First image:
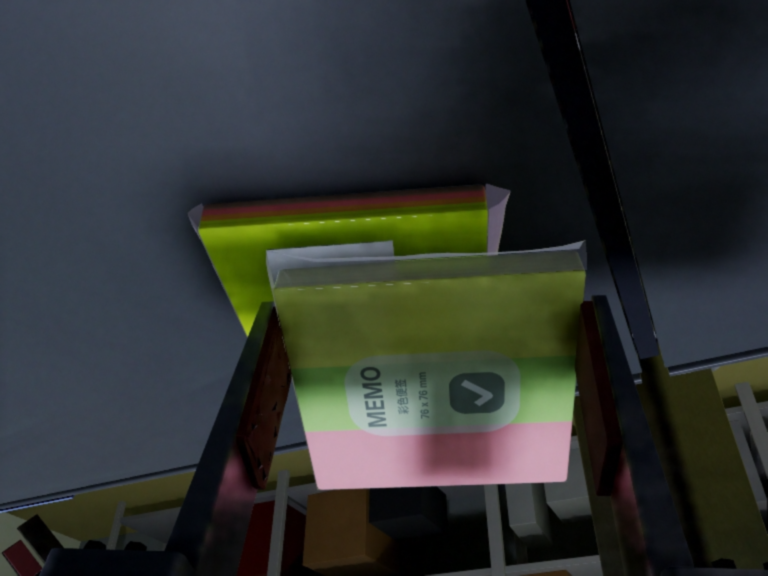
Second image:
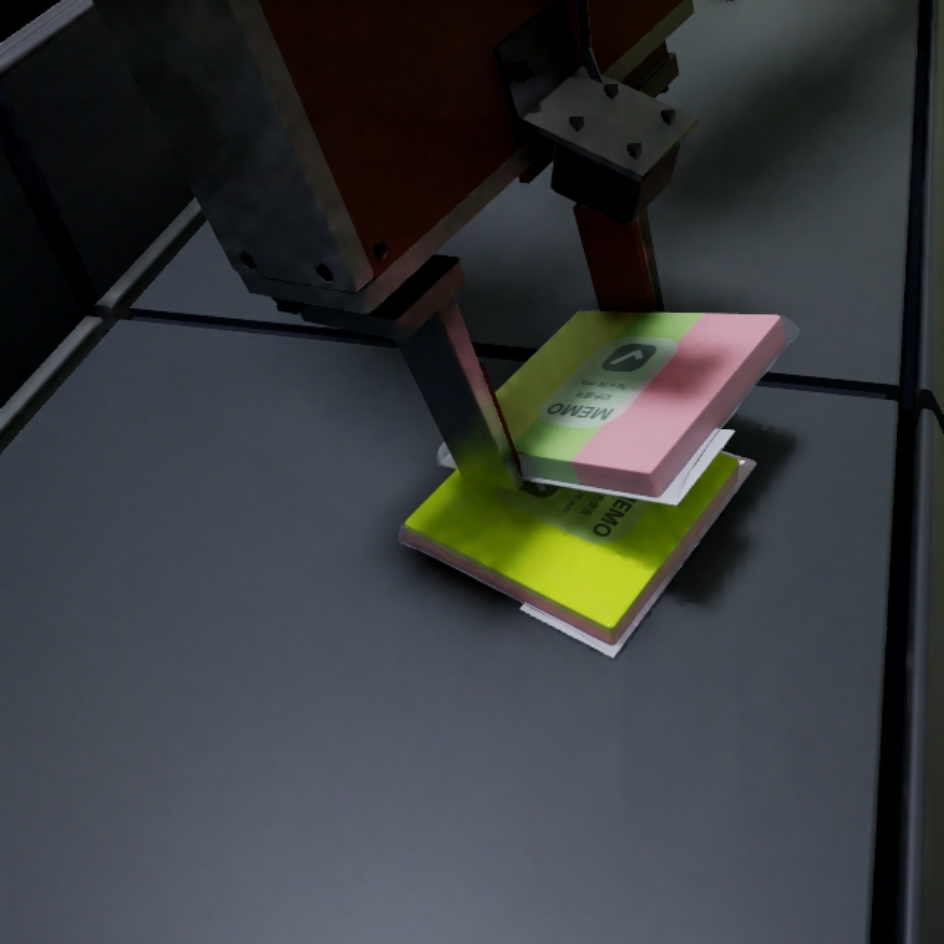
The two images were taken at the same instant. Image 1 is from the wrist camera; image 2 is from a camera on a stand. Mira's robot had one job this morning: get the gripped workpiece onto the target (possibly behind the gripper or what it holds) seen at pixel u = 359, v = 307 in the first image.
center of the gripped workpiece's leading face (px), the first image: (430, 371)
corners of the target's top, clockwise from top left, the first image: (192, 229), (493, 208), (488, 367), (264, 378)
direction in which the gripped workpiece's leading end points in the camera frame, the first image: [0.03, -0.57, 0.82]
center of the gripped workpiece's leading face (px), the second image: (617, 407)
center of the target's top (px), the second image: (572, 490)
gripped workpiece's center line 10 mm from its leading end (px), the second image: (608, 380)
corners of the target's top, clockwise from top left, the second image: (540, 381), (744, 457), (613, 631), (399, 524)
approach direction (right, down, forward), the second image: [0.13, 0.70, 0.70]
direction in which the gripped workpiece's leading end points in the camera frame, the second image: [0.36, 0.78, 0.51]
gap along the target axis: 21 mm
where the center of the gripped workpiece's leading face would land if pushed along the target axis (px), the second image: (619, 455)
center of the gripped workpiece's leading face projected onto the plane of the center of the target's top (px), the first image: (428, 312)

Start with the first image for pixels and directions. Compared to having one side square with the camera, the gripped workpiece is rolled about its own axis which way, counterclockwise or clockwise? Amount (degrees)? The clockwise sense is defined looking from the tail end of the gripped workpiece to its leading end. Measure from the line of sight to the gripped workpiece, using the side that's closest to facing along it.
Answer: counterclockwise, 1.6 degrees

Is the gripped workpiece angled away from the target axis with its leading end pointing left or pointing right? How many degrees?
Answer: right, 1.4 degrees

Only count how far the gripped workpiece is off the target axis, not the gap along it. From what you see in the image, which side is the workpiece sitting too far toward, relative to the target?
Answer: The right

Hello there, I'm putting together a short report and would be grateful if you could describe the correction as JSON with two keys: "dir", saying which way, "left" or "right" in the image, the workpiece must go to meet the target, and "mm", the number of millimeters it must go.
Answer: {"dir": "left", "mm": 21}

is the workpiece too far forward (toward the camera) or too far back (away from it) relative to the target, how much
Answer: too far back, 3 mm

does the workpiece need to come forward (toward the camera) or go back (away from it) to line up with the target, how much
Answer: forward, 3 mm

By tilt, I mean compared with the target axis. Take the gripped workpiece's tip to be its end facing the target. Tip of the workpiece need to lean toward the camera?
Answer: Yes

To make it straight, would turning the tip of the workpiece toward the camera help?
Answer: Yes

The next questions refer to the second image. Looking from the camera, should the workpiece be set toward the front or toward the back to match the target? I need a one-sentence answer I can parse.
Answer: It should be set toward the front.

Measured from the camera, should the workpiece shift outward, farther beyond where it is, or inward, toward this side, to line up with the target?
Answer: Inward
